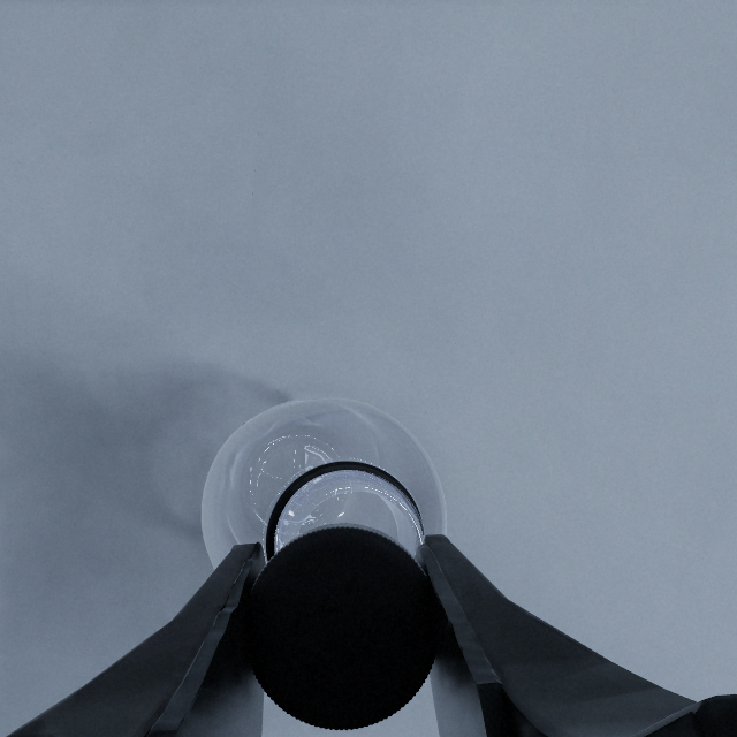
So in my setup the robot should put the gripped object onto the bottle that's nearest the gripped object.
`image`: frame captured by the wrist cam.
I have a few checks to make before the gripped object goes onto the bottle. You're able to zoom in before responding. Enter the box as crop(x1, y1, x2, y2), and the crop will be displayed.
crop(120, 297, 560, 737)
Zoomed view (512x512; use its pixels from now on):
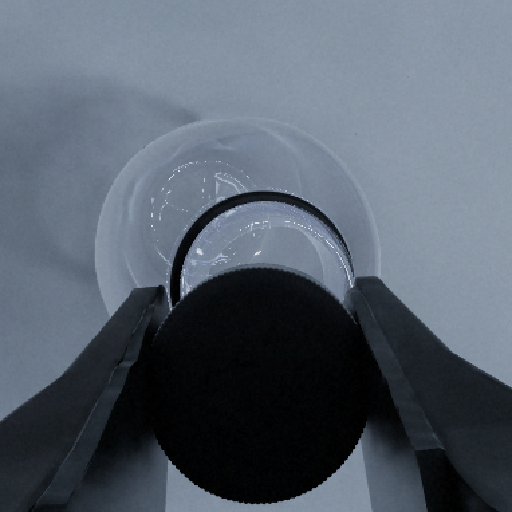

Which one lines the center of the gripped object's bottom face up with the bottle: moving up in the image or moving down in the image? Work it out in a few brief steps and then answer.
Leading end at [260, 370], bottle at [275, 299]
Gap along the axis ≈ 6.8 mm
Pushed straight on, it lands at [254, 359]
Its miss has a component of 59.6 px down in the image
Scale that way ≈ 6.77 px/mm
Offset = 59.6 / 6.77 = 8.8 mm
Answer: up

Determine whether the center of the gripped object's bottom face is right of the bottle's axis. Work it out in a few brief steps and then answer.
Leading end at [260, 370], bottle at [275, 299]
Gap along the axis ≈ 6.8 mm
Pushed straight on, it lands at [254, 359]
Its miss has a component of 20.7 px left
Scale that way ≈ 6.62 px/mm
Offset = 20.7 / 6.62 = 3.1 mm
Answer: no

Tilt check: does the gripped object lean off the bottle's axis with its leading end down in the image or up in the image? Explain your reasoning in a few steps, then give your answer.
Leading end at [260, 370]
10 mm back along its center line: [259, 380]
If it were straight, that would be at [269, 388]
The difference has a component of 7.9 px up in the image
At about 7.73 px/mm, that's 7.9 / 7.73 = 1.0 mm
Its back end leans asin(1.0 / 10) = 6° that way, so its leading end points down in the image
Answer: down
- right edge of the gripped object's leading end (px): [365, 368]
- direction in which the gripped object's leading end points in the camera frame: [-0.02, 0.17, 0.99]
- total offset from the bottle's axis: 9.4 mm
